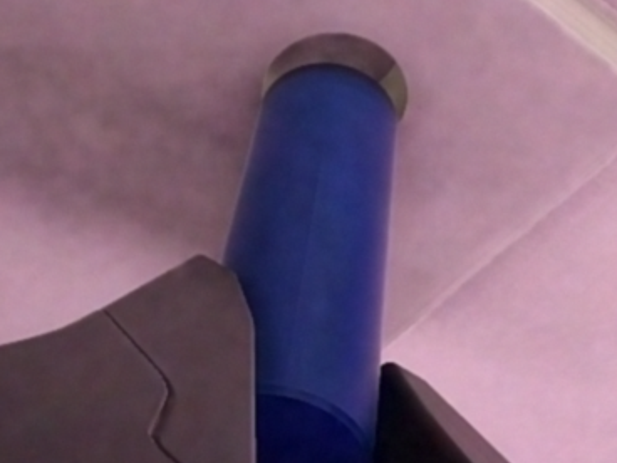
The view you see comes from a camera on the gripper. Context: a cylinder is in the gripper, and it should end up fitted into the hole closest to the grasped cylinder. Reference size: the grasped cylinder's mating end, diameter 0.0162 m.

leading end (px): [328, 120]
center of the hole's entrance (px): [334, 97]
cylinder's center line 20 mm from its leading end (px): [311, 229]
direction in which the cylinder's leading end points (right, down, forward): [0.12, -0.55, 0.82]
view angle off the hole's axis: 32°
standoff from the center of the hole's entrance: 0.23 cm
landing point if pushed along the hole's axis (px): [328, 109]
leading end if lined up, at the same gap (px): [334, 107]
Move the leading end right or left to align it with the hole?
right
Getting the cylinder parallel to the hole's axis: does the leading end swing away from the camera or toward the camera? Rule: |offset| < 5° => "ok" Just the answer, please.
ok
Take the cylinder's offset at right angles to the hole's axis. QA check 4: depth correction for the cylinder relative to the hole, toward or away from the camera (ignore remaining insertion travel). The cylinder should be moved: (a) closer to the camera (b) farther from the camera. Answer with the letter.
a
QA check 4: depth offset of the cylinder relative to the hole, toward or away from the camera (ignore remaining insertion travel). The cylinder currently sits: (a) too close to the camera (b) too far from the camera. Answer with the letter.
b
